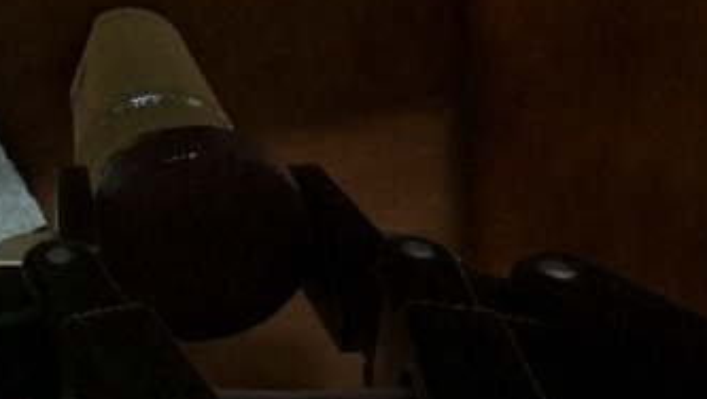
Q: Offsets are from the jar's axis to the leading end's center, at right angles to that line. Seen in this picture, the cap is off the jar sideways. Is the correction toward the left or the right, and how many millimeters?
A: Toward the left, 3 mm
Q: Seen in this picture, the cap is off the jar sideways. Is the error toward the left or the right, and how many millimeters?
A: Toward the right, 3 mm
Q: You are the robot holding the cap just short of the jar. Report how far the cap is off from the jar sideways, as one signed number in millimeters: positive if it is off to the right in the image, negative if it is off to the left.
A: +3 mm
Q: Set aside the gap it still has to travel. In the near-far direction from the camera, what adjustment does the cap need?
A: Move it farther from the camera.
